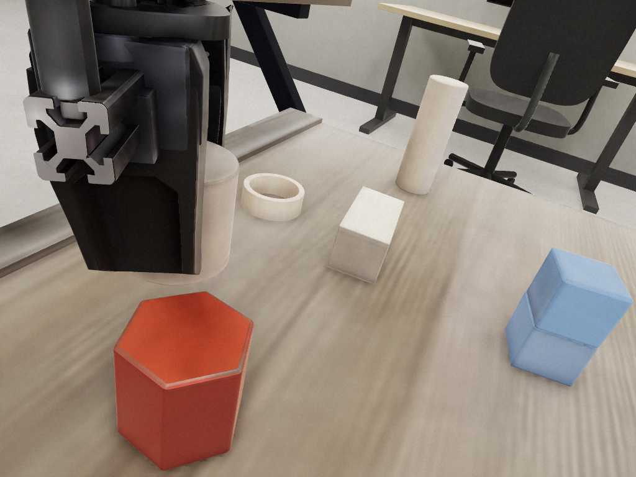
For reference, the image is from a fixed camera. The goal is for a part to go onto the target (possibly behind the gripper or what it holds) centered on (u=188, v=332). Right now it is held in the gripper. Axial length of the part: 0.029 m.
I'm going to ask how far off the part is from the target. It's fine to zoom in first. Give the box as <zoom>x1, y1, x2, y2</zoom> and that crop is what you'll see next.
<zoom>0, 120, 350, 470</zoom>
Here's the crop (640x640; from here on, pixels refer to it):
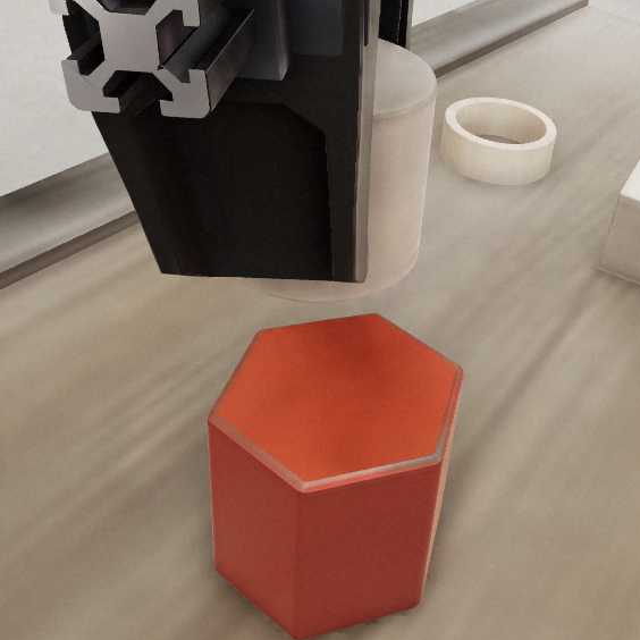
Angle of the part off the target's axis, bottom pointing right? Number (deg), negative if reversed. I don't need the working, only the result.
+1
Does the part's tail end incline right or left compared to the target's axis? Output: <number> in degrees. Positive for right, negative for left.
-1
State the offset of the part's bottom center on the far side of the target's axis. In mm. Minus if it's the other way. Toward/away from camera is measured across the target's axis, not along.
+2.9
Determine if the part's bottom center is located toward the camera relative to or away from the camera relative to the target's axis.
away
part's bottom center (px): (322, 246)
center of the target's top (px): (344, 387)
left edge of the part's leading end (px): (219, 242)
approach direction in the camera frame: [-0.21, 0.83, 0.52]
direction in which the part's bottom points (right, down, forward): [-0.19, 0.84, 0.51]
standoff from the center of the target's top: 26.8 mm
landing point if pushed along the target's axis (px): (315, 375)
